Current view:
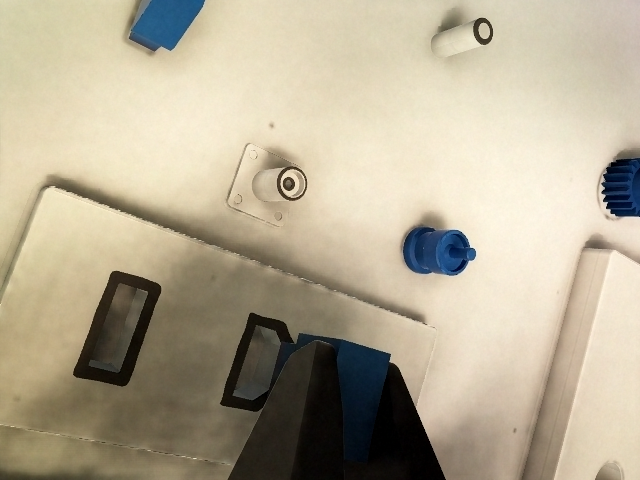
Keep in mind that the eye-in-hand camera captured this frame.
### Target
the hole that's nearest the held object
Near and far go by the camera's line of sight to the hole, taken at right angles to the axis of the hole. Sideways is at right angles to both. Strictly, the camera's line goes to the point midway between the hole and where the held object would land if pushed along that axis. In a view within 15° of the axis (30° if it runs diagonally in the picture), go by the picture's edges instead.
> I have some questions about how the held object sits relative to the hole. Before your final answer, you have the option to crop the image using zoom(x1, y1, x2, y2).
zoom(190, 230, 440, 480)
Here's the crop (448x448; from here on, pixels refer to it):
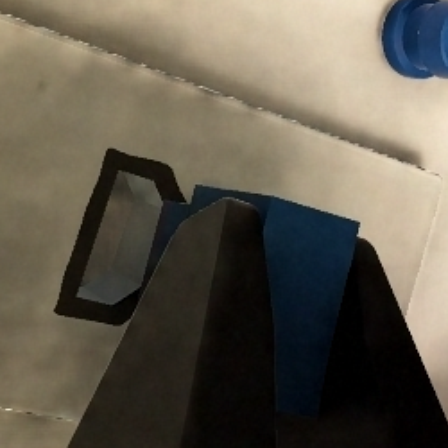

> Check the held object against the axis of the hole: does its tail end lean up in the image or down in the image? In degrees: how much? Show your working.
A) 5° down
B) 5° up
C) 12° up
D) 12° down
Leading end at (173, 271)
20 mm back along its center line: (259, 297)
If it were straight, that would be at (259, 314)
The difference has a component of 16.0 px up in the image
At about 9.38 px/mm, that's 16.0 / 9.38 = 1.7 mm
Its tail end leans asin(1.7 / 20) = 5° that way, so its leading end points down in the image
So: B

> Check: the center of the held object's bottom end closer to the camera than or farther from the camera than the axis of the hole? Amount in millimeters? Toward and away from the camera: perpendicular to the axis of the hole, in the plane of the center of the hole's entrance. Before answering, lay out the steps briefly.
Leading end at (173, 271), hole at (127, 241)
Gap along the axis ≈ 20.0 mm
Pushed straight in, it lands at (107, 237)
Its miss has a component of 19.5 px closer to the camera
Scale that way ≈ 6.25 px/mm
Offset = 19.5 / 6.25 = 3.1 mm
So: Closer, 3.1 mm
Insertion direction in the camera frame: [-0.51, -0.04, 0.86]
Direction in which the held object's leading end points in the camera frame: [-0.51, 0.06, 0.86]
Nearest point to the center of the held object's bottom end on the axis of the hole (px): (195, 275)
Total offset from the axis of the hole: 3.2 mm
